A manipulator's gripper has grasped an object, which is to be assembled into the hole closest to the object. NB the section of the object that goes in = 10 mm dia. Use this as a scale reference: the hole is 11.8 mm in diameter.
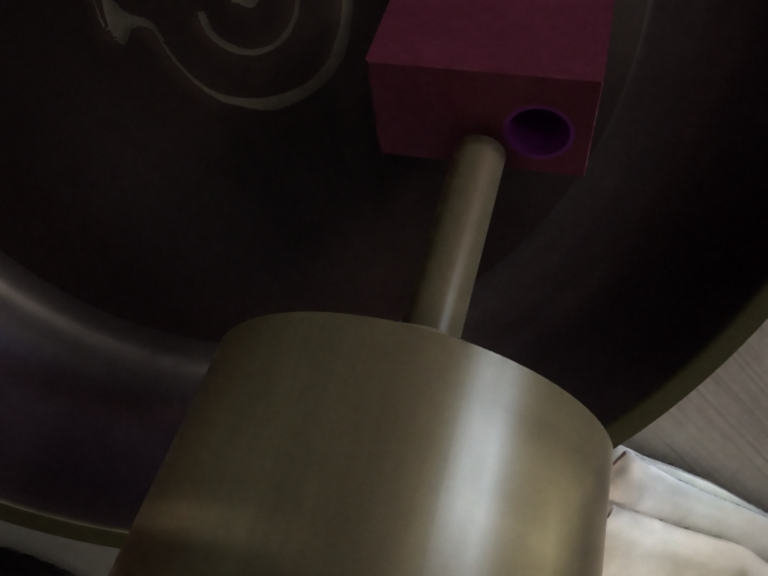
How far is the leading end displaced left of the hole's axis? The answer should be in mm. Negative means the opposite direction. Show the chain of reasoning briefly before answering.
Leading end at (480, 153), hole at (538, 133)
Gap along the axis ≈ 3.0 mm
Pushed straight in, it lands at (483, 142)
Its miss has a component of 51.6 px left
Scale that way ≈ 5.24 px/mm
Offset = 51.6 / 5.24 = 9.8 mm
=> +9.8
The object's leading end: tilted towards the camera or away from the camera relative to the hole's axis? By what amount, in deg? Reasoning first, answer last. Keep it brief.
Leading end at (480, 153)
50 mm back along its center line: (416, 382)
If it were straight, that would be at (421, 382)
The difference has a component of 1.3 px away from the camera
At about 2.65 px/mm, that's 1.3 / 2.65 = 0.5 mm
Its rear end leans asin(0.5 / 50) = 1° that way, so its leading end points towards the camera
=> towards, 1 deg
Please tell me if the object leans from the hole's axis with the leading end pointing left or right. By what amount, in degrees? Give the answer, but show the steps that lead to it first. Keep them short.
Leading end at (480, 153)
50 mm back along its center line: (416, 382)
If it were straight, that would be at (421, 382)
The difference has a component of 5.1 px left
At about 6.37 px/mm, that's 5.1 / 6.37 = 0.8 mm
Its rear end leans asin(0.8 / 50) = 1° that way, so its leading end points right
=> right, 1 deg
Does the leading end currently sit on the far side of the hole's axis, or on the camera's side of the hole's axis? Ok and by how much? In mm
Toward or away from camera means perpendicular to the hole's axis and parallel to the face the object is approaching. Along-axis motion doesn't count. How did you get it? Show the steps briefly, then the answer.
Leading end at (480, 153), hole at (538, 133)
Gap along the axis ≈ 3.0 mm
Pushed straight in, it lands at (483, 142)
Its miss has a component of 20.1 px away from the camera
Scale that way ≈ 3.82 px/mm
Offset = 20.1 / 3.82 = 5.3 mm
=> far side, 5.3 mm
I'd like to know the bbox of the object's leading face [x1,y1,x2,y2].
[455, 134, 505, 171]
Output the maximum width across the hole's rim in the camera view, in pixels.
64 px
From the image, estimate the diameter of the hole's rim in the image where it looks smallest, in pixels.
46 px
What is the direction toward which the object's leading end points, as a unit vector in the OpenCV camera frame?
[0.27, -0.82, 0.50]
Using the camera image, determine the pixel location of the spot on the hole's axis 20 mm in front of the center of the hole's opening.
(522, 213)
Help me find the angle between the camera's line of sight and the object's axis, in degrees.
47 deg
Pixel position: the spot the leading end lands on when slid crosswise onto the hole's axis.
(535, 144)
